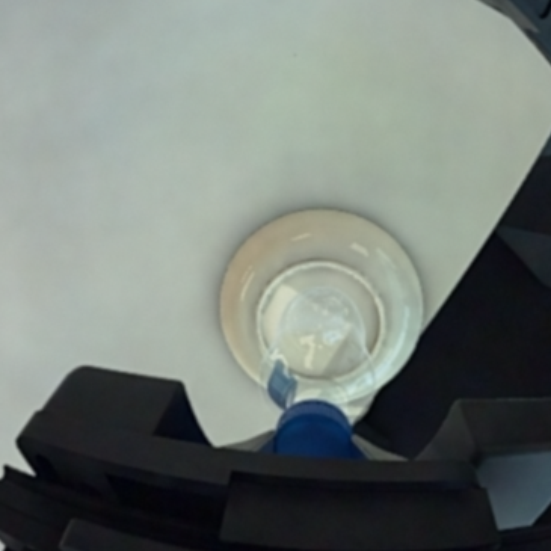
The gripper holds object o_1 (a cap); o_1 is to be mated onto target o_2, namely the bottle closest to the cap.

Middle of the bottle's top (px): (314, 423)
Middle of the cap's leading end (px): (313, 433)
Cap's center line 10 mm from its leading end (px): (312, 444)
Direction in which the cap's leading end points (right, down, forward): [0.01, -0.10, 1.00]
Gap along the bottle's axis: 11.1 mm
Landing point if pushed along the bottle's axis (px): (314, 419)
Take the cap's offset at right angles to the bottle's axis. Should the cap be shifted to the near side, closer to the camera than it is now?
No
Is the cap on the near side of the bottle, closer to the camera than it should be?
Yes
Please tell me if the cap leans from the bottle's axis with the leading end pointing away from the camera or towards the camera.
Away
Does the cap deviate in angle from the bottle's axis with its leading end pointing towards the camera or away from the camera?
Away
